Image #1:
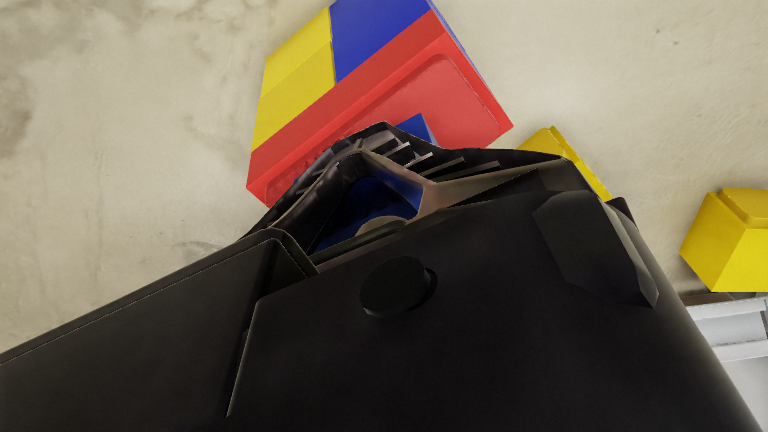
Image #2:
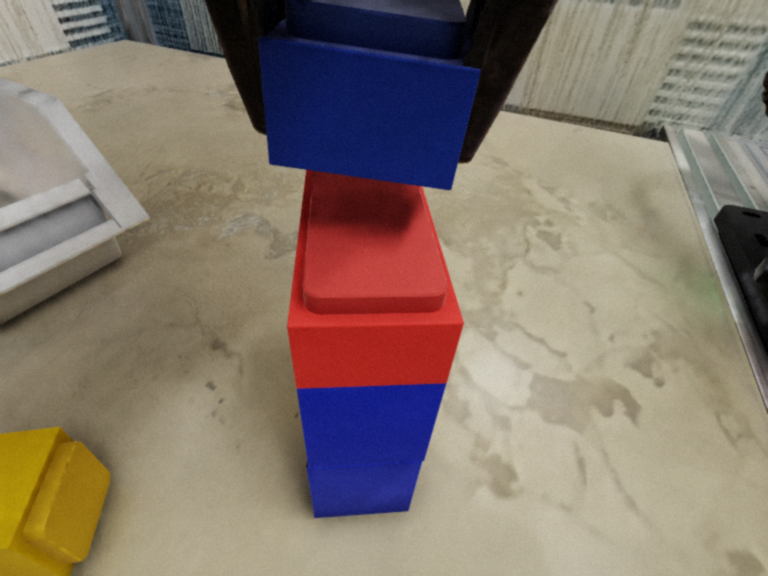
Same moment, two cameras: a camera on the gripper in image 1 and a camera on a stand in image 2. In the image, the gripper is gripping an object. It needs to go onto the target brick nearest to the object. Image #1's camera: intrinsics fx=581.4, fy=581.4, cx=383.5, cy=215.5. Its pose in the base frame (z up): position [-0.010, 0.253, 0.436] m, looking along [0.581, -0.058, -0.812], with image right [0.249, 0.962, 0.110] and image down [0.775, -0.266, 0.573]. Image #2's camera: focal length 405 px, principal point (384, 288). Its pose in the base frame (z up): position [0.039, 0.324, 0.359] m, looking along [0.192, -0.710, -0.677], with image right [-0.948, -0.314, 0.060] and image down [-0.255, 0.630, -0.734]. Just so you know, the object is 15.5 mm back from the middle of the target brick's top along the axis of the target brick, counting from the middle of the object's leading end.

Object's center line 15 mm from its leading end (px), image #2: (377, 58)
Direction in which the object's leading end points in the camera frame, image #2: [-0.11, 0.73, 0.68]
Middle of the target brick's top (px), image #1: (381, 166)
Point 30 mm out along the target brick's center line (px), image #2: (374, 60)
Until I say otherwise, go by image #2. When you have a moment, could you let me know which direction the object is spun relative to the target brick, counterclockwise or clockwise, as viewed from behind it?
Clockwise
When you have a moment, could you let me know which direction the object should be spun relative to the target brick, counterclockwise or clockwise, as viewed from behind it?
Counterclockwise
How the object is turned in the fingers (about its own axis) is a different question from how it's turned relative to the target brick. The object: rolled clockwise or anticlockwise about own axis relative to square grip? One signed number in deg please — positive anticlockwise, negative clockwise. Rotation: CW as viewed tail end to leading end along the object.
0
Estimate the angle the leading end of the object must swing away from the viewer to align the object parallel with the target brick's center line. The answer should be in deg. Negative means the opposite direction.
0
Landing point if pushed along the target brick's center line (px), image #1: (382, 166)
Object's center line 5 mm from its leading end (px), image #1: (391, 212)
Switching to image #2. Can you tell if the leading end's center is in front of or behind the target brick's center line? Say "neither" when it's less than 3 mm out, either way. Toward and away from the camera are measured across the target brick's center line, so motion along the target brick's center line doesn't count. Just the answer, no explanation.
neither
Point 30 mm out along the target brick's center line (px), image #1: (396, 238)
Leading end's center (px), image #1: (389, 200)
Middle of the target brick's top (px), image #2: (368, 206)
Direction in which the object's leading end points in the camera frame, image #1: [-0.09, -0.54, 0.84]
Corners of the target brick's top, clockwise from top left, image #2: (314, 149), (410, 151), (452, 294), (299, 297)
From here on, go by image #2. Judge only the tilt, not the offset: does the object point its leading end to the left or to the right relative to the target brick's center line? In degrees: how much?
3 degrees left
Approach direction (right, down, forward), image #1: [-0.11, -0.57, 0.81]
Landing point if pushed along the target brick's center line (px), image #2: (367, 207)
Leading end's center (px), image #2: (370, 140)
